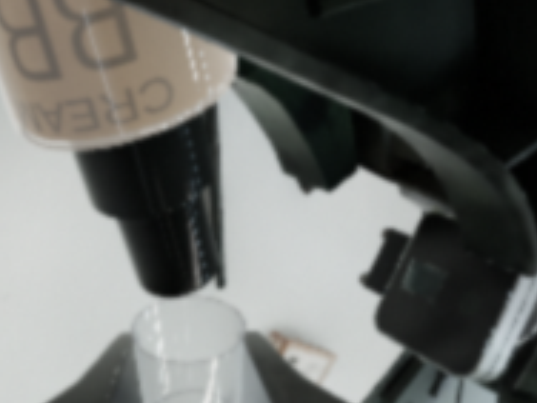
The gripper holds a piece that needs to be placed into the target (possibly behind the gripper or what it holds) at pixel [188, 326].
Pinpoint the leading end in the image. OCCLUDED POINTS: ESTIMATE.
(179, 272)
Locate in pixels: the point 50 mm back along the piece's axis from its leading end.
(105, 24)
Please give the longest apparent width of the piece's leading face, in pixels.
84 px
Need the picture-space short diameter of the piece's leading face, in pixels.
52 px
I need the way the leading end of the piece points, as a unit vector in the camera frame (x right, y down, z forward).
[0.21, 0.82, 0.53]
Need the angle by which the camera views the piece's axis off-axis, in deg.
51.8 degrees
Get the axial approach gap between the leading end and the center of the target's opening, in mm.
11 mm
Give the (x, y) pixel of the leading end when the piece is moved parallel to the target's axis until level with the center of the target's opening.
(181, 318)
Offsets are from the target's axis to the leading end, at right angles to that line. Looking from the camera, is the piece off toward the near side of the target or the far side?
Far side
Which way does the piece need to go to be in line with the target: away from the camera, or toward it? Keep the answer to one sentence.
It needs to go toward the camera.
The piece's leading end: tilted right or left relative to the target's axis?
right
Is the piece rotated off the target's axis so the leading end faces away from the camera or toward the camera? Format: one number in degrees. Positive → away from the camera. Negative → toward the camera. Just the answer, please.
7.7
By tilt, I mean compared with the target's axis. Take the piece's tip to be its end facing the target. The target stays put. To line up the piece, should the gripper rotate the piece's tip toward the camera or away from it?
Rotate the tip 7.7° toward the camera.
